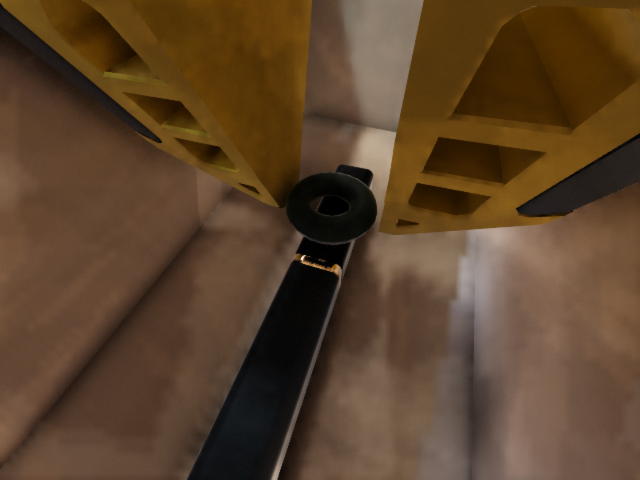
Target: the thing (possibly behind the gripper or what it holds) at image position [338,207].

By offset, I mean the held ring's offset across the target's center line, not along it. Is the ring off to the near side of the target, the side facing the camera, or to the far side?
near
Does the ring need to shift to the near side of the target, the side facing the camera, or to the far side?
far
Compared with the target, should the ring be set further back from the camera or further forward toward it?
Further back
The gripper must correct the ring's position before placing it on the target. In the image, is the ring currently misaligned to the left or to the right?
To the left
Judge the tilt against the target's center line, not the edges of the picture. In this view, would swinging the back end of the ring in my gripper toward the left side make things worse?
No
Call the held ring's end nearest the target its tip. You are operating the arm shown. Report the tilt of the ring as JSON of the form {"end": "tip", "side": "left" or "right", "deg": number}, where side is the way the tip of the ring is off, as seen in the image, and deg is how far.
{"end": "tip", "side": "left", "deg": 2}
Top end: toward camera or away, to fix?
toward
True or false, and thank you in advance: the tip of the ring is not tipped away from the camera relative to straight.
True
